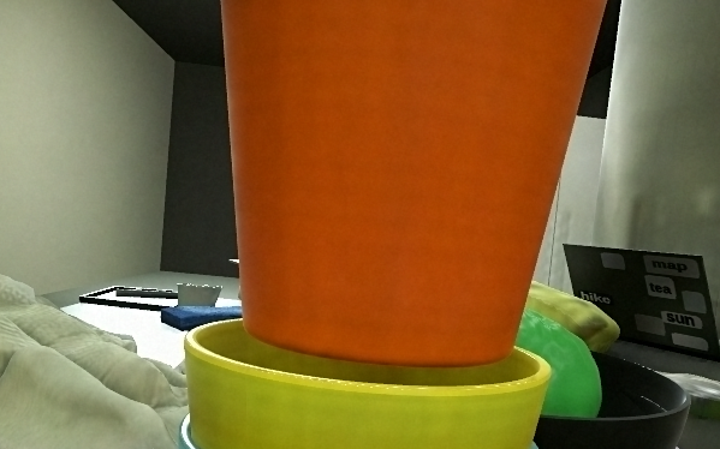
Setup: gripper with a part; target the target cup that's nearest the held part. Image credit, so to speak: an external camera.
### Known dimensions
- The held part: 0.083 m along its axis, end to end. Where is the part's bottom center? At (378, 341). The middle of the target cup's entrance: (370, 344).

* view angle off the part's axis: 81 deg
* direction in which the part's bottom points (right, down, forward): [-0.10, 0.99, 0.07]
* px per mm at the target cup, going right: 4.5
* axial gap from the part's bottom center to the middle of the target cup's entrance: 2.2 mm
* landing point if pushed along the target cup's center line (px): (377, 352)
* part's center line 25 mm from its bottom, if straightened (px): (390, 221)
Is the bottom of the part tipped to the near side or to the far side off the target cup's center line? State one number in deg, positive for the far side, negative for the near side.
-1
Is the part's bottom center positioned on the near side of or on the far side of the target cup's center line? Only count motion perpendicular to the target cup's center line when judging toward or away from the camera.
near side
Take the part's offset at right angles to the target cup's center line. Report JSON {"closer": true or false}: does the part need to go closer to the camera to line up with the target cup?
{"closer": false}
